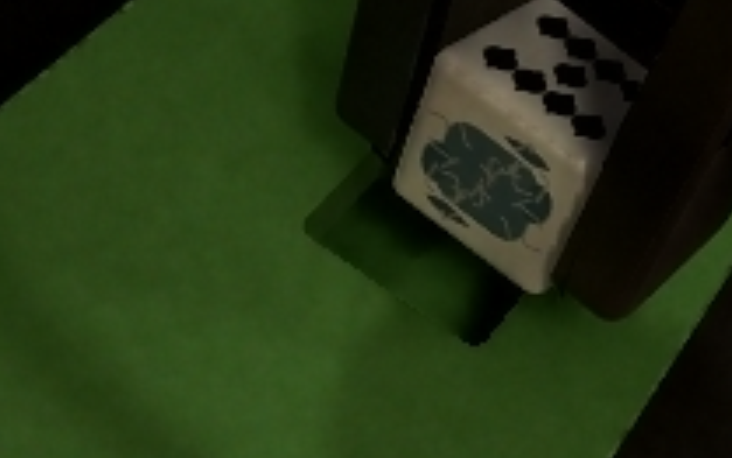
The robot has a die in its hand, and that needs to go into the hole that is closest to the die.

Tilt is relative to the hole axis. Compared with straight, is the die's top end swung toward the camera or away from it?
The top end is swung away from the camera.
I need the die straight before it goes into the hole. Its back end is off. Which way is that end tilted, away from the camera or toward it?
Away from the camera.
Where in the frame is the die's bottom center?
(512, 209)
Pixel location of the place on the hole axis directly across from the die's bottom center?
(464, 184)
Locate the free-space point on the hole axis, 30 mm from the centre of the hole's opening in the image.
(548, 12)
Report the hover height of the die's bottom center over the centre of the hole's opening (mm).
7 mm
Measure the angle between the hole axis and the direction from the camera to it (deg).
38°
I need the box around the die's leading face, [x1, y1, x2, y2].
[384, 119, 630, 305]
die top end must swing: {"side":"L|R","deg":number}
{"side":"R","deg":4}
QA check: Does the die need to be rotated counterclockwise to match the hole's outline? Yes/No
Yes
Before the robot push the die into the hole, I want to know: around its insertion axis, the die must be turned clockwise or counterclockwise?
Counterclockwise
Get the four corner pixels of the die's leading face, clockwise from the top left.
(384, 190), (492, 119), (630, 225), (535, 305)
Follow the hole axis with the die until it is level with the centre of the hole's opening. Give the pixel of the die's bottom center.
(489, 251)
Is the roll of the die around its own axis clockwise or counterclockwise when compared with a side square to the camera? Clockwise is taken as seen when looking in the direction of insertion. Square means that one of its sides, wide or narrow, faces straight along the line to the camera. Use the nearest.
clockwise
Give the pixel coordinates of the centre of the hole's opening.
(442, 228)
